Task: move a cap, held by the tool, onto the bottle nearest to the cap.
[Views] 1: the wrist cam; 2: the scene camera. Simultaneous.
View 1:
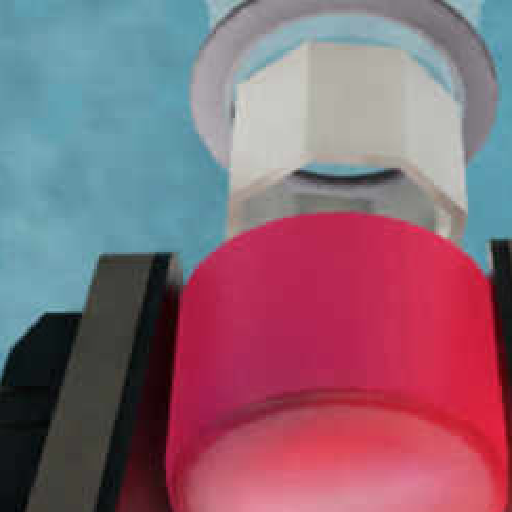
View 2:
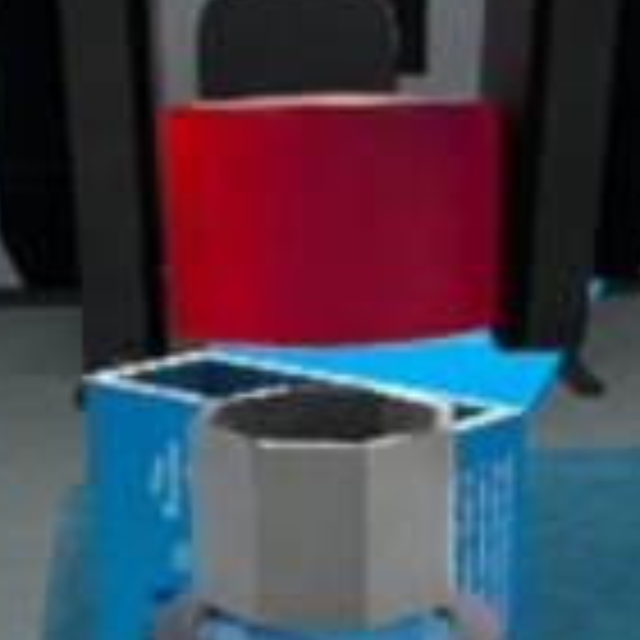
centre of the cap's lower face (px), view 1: (337, 321)
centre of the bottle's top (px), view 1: (343, 239)
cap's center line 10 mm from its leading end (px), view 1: (338, 409)
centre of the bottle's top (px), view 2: (324, 414)
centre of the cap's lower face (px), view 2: (329, 318)
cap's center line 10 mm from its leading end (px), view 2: (327, 206)
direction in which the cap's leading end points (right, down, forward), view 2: [0.02, 0.98, 0.21]
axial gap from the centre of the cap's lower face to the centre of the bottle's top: 8.2 mm
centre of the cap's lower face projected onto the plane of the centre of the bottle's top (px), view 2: (330, 408)
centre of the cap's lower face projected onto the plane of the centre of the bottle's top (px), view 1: (337, 256)
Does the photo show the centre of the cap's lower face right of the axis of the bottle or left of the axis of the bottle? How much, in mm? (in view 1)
0.6 mm left
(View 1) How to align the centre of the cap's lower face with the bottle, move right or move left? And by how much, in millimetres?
0.6 mm right
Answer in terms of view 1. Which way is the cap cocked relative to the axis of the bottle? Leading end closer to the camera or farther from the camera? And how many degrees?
1° closer
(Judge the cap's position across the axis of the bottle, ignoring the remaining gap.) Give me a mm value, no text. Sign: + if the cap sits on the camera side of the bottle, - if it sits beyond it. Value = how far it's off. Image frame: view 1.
-2.4
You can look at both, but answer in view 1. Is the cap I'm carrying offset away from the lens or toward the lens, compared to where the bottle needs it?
It's offset away from the lens.
